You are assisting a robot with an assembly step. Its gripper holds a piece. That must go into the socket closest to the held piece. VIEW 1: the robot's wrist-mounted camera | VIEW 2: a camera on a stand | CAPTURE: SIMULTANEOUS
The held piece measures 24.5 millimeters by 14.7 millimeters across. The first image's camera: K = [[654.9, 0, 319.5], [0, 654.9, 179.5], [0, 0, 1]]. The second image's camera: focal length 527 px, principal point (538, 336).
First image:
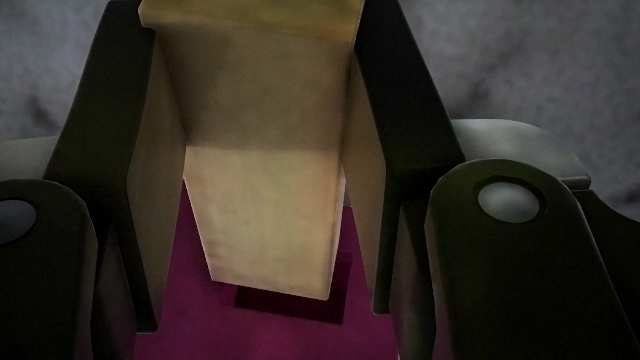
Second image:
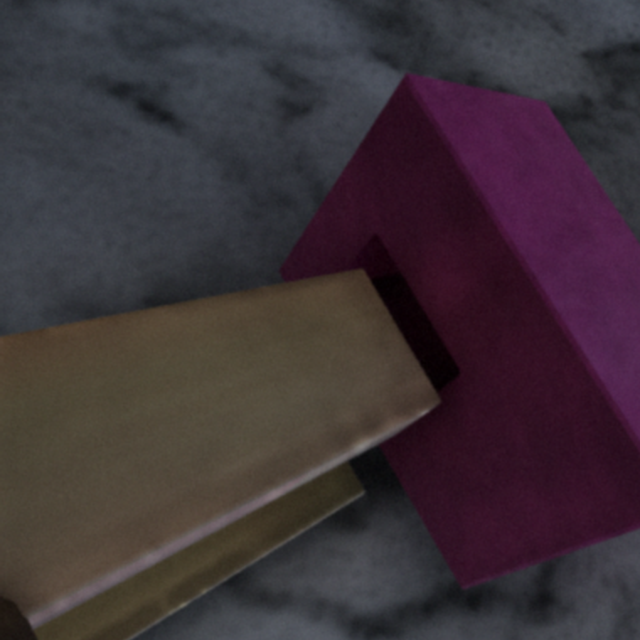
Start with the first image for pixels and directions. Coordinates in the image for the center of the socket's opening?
(287, 278)

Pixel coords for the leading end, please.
(276, 259)

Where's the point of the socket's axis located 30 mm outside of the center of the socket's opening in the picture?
(287, 207)

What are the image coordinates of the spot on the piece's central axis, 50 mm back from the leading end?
(266, 111)

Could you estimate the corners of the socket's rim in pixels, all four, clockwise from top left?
(235, 234), (354, 253), (343, 325), (217, 304)

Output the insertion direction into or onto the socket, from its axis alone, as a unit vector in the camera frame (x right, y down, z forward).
[-0.04, 0.54, 0.84]

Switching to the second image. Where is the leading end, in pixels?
(380, 353)

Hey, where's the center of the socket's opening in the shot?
(392, 327)

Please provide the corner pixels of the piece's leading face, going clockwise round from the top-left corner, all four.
(364, 266), (444, 401), (395, 435), (324, 312)

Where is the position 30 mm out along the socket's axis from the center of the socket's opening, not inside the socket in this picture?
(197, 385)

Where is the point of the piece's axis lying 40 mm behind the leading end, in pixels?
(72, 465)

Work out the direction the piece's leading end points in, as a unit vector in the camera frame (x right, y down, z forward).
[0.54, -0.26, 0.80]

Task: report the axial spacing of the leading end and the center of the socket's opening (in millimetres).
3 mm

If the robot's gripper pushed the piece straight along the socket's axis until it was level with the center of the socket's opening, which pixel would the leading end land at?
(393, 349)

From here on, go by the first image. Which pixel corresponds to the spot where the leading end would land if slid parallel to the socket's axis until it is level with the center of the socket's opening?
(276, 265)

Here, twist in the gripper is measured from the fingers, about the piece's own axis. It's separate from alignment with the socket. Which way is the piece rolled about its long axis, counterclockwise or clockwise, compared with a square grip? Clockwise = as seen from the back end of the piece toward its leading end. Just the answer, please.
clockwise

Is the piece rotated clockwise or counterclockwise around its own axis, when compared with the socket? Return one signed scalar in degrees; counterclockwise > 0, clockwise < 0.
-1

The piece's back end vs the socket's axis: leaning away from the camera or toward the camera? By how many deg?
0°

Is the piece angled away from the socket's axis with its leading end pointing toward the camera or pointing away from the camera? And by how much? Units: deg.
0°

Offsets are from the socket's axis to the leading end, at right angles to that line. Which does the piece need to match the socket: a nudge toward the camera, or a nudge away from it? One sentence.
It needs a nudge toward the camera.

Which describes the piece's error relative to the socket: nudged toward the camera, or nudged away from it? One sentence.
It's nudged away from the camera.

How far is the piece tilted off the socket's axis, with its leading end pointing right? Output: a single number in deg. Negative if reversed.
1

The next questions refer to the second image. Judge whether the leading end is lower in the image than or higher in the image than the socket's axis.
lower
